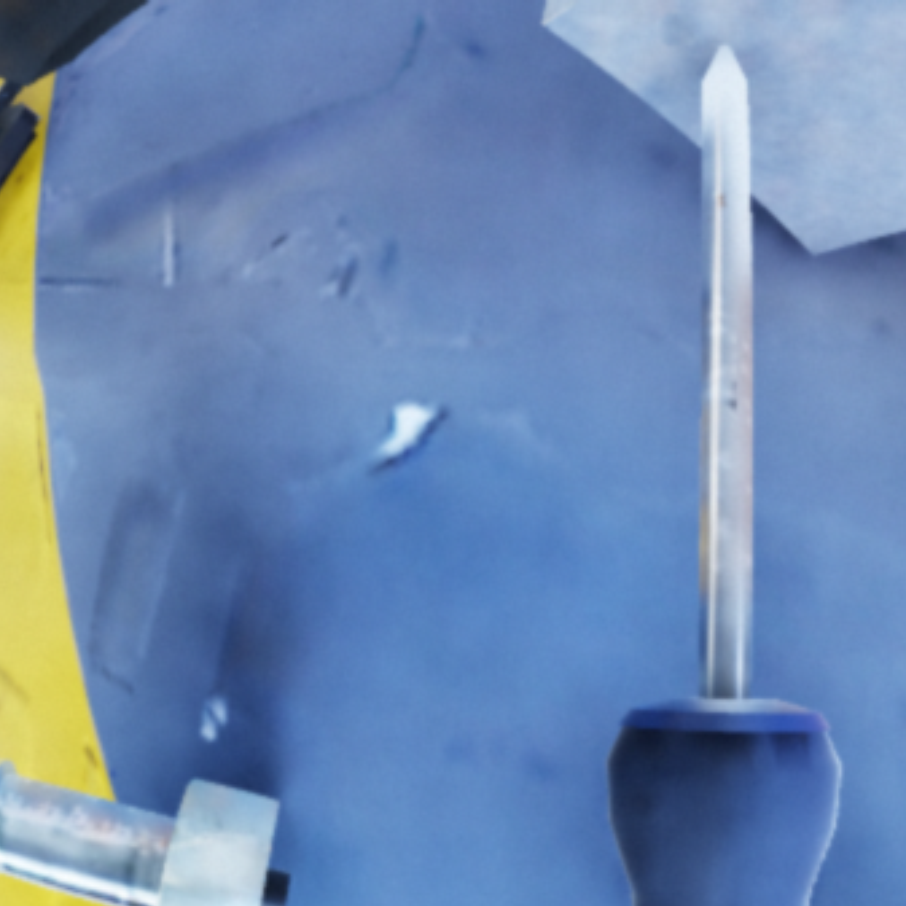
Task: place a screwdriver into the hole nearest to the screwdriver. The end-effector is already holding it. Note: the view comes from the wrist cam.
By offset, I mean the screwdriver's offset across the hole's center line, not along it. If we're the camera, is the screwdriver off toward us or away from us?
away from us

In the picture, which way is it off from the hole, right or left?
right

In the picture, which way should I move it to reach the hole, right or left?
left

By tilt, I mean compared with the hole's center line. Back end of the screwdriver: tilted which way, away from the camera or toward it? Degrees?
Away from the camera, 4°
